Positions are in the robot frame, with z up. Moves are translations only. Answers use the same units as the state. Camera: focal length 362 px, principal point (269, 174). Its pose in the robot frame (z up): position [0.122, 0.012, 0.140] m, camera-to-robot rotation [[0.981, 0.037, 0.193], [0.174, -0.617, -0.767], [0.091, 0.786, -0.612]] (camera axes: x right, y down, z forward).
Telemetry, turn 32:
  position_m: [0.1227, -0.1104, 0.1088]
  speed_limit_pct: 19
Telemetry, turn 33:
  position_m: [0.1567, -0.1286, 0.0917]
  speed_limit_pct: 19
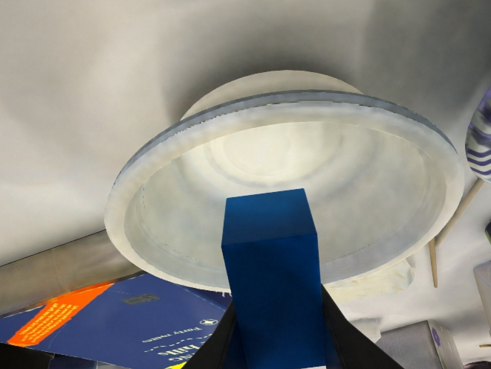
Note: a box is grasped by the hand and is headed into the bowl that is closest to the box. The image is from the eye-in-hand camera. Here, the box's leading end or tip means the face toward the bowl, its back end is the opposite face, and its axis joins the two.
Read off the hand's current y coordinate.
-0.1286
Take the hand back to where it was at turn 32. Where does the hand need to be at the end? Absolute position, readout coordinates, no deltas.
[0.1227, -0.1104, 0.1088]
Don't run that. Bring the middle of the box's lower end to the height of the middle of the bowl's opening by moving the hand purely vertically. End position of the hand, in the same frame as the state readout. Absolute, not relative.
[0.1567, -0.1286, 0.0759]
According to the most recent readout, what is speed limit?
19%
